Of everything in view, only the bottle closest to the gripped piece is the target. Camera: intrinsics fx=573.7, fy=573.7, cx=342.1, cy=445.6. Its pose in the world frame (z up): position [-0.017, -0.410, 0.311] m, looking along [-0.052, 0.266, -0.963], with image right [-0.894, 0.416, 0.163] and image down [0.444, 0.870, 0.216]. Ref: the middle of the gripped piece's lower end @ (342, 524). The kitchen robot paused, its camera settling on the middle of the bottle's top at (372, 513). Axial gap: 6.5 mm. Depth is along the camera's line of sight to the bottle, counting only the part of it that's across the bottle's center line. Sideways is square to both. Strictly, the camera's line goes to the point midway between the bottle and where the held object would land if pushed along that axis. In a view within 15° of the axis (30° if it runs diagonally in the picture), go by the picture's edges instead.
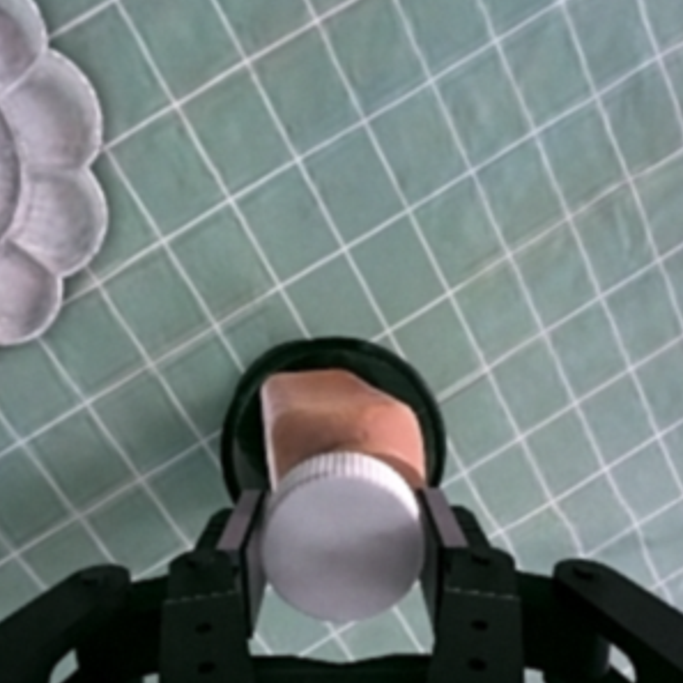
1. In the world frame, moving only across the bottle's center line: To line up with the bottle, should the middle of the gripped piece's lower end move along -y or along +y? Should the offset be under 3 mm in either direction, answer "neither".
+y
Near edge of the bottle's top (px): (343, 460)

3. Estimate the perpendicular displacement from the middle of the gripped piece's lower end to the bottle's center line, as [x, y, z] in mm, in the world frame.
[-8.8, 3.7, 0.0]
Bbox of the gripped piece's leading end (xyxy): [265, 451, 419, 592]
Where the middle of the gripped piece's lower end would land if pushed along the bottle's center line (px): (338, 516)
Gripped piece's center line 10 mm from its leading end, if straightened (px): (348, 538)
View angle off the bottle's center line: 23°

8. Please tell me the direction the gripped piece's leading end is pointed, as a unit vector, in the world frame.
[-0.18, 0.00, -0.98]

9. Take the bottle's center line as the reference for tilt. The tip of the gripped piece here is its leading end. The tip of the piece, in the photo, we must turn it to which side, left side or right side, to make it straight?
left

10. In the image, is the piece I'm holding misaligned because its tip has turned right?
Yes

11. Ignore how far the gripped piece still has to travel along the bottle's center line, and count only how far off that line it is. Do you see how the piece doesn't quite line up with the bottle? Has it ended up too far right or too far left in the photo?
It's ended up too far left.

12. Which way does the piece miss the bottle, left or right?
left

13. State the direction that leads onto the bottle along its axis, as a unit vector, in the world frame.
[0.00, 0.00, -1.00]
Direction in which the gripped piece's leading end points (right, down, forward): [0.00, -0.29, 0.96]
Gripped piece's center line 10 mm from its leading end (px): (342, 541)
